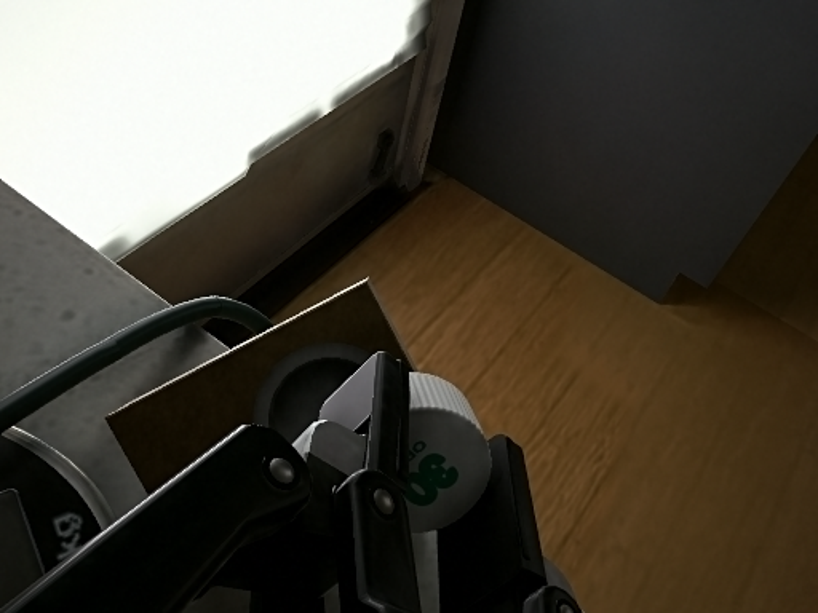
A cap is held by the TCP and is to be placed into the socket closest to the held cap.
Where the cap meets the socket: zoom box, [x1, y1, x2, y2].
[280, 123, 770, 613]
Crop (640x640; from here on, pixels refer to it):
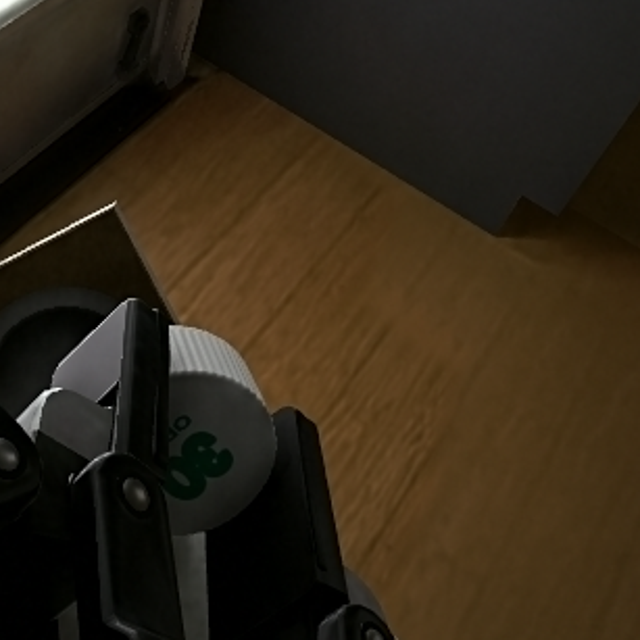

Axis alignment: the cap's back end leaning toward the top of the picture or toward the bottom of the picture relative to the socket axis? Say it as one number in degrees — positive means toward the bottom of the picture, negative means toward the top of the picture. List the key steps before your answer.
Leading end at (167, 406)
10 mm back along its center line: (177, 438)
If it were straight, that would be at (168, 421)
The difference has a component of 17.6 px toward the bottom of the picture
At about 6.22 px/mm, that's 17.6 / 6.22 = 2.8 mm
Its back end leans asin(2.8 / 10) = 16° that way, so its leading end points toward the top of the picture
=> 16

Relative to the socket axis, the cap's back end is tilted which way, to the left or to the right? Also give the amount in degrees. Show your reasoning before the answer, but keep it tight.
Leading end at (167, 406)
10 mm back along its center line: (177, 438)
If it were straight, that would be at (168, 421)
The difference has a component of 9.3 px to the right
At about 6.32 px/mm, that's 9.3 / 6.32 = 1.5 mm
Its back end leans asin(1.5 / 10) = 9° that way, so its leading end points to the left
=> Right, 9 degrees

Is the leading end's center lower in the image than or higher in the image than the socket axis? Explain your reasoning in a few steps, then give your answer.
Leading end at (167, 406), socket at (67, 387)
Gap along the axis ≈ 32.9 mm
Pushed straight in, it lands at (163, 367)
Its miss has a component of 19.7 px toward the top of the picture
Scale that way ≈ 4.96 px/mm
Offset = 19.7 / 4.96 = 4.0 mm
=> Higher
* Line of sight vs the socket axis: 13 degrees
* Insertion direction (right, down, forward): [-0.02, -0.08, 1.00]
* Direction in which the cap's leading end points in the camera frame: [-0.17, -0.36, 0.92]
